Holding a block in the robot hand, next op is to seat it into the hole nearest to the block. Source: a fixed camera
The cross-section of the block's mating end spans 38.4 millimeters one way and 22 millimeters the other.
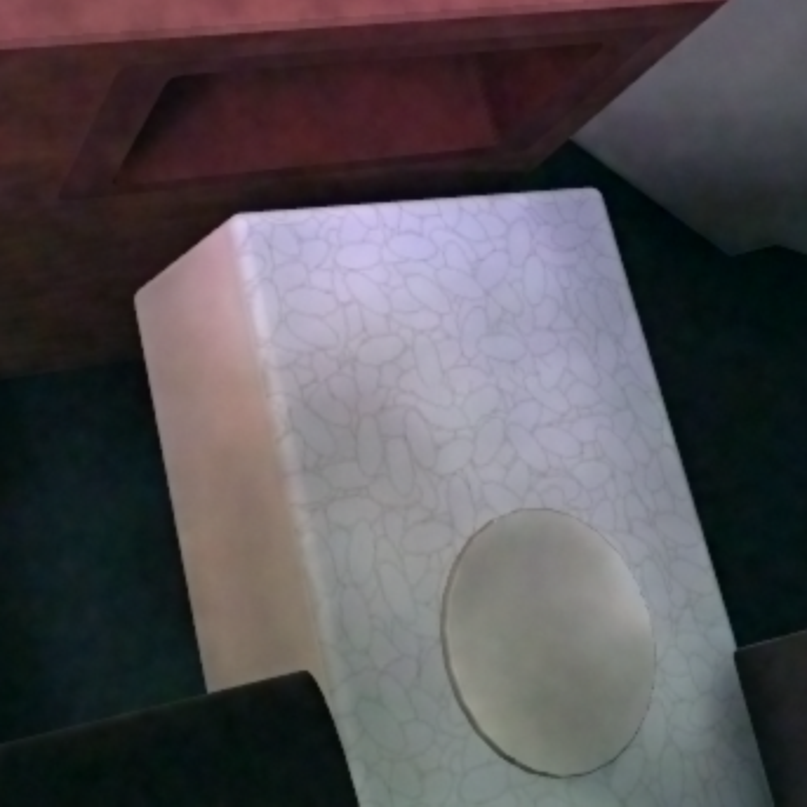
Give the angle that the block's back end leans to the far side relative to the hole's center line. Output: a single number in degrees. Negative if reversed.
2
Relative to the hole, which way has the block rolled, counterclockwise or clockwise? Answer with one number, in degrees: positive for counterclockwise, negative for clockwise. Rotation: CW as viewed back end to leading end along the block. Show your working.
Across its leading end, its midline runs from [176, 253] to [535, 222]
Matched to the hole, that would run from [164, 265] to [552, 211]
So it's rolled about 10° clockwise
Final answer: -10
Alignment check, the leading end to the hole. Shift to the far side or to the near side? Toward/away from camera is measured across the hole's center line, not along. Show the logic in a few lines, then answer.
Leading end at [368, 236], hole at [354, 115]
Gap along the axis ≈ 11.0 mm
Pushed straight in, it lands at [341, 125]
Its miss has a component of 6.7 px to the far side
Scale that way ≈ 3.6 px/mm
Offset = 6.7 / 3.6 = 1.9 mm
Final answer: near side
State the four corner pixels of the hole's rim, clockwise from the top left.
[170, 76], [608, 41], [497, 145], [109, 186]
